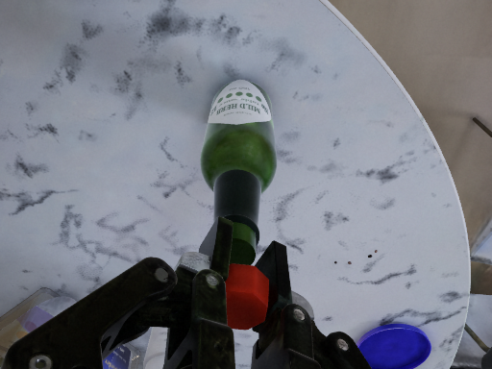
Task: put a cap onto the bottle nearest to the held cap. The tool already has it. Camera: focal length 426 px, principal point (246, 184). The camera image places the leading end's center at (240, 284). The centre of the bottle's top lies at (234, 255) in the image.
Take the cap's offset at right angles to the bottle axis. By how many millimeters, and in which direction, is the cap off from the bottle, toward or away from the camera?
1.8 mm toward the camera
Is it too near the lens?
Yes
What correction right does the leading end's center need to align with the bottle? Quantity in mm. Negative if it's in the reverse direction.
-3.2
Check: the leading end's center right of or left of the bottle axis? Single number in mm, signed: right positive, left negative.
3.2
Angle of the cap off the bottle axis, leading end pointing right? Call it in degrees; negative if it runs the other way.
1
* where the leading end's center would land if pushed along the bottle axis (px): (241, 252)
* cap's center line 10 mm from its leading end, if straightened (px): (239, 303)
